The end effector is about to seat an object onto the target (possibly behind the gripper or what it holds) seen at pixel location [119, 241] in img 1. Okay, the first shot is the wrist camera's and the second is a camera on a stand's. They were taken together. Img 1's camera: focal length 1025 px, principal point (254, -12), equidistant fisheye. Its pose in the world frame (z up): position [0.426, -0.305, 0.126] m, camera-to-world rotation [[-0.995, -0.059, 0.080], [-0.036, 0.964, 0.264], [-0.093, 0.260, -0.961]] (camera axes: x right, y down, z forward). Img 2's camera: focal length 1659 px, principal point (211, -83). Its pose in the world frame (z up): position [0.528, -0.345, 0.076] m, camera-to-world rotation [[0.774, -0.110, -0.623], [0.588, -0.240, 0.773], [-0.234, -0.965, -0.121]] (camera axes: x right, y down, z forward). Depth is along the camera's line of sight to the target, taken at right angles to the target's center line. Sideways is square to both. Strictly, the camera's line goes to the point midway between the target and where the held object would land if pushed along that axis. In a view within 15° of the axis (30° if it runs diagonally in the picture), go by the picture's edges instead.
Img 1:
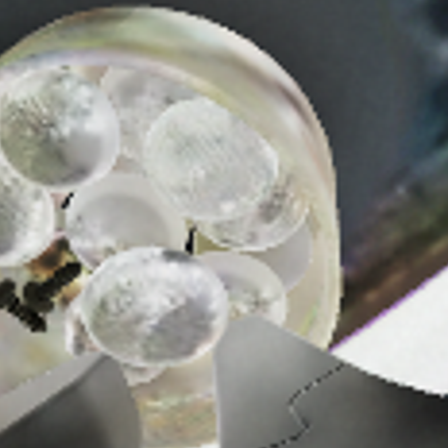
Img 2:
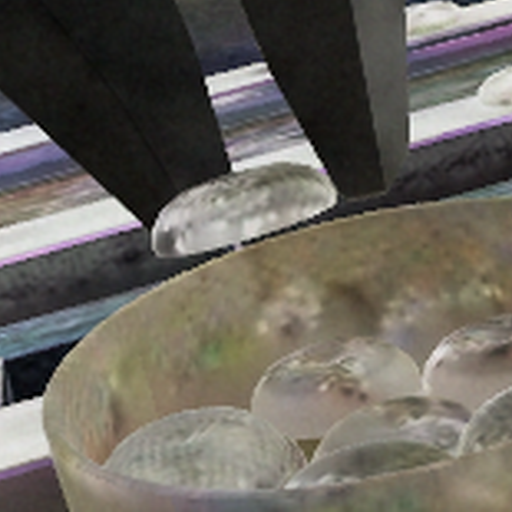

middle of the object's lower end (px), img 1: (154, 303)
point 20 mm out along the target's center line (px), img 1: (80, 330)
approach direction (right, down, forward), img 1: [0.09, -0.26, 0.96]
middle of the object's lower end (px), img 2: (247, 227)
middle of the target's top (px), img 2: (394, 420)
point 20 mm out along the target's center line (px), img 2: (339, 187)
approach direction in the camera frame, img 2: [0.23, 0.96, 0.12]
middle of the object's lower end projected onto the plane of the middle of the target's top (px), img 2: (297, 431)
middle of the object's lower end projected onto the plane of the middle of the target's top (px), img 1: (180, 225)
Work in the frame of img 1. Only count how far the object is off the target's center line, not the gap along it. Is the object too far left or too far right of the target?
right
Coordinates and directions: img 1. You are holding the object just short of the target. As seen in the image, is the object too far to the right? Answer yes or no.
Yes
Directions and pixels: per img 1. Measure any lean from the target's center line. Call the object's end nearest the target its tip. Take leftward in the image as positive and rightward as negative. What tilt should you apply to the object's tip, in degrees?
-11°
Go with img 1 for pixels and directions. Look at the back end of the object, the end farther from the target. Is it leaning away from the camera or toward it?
Away
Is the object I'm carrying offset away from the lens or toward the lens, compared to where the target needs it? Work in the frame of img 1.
It's offset toward the lens.
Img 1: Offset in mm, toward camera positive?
5.4 mm
